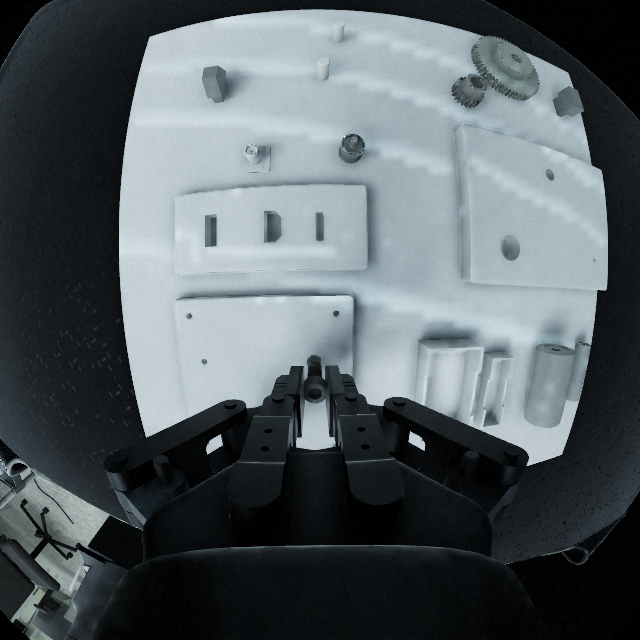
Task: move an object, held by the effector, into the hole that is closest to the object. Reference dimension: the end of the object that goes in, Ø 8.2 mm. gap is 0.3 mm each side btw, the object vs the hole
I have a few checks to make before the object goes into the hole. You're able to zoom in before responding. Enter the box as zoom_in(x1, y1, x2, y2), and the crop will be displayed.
zoom_in(260, 320, 360, 420)
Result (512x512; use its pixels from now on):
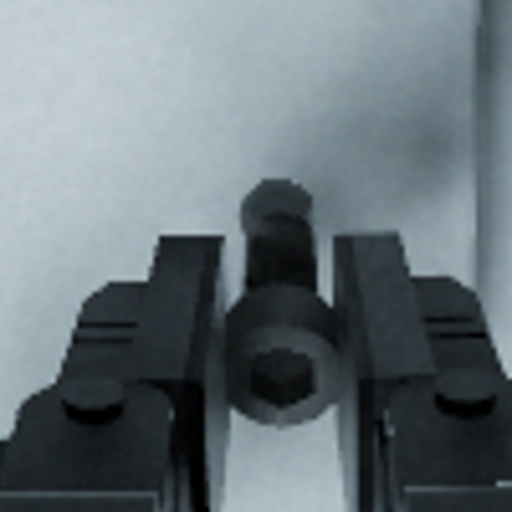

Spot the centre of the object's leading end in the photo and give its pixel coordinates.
(280, 240)

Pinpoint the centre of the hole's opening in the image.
(278, 216)

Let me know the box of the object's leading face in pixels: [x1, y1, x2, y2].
[244, 209, 316, 271]

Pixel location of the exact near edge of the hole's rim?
(278, 179)

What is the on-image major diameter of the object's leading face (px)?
72 px

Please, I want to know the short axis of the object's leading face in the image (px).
62 px

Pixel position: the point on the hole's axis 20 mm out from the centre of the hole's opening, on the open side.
(277, 275)

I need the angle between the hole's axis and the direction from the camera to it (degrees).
18.4 degrees

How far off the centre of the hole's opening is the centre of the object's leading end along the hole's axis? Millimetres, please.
3 mm

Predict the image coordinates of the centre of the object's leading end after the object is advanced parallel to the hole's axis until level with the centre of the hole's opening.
(280, 231)

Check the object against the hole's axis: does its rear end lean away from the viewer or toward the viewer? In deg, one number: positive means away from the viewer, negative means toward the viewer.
9.8

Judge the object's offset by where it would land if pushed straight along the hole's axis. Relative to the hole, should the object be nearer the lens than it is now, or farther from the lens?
Nearer
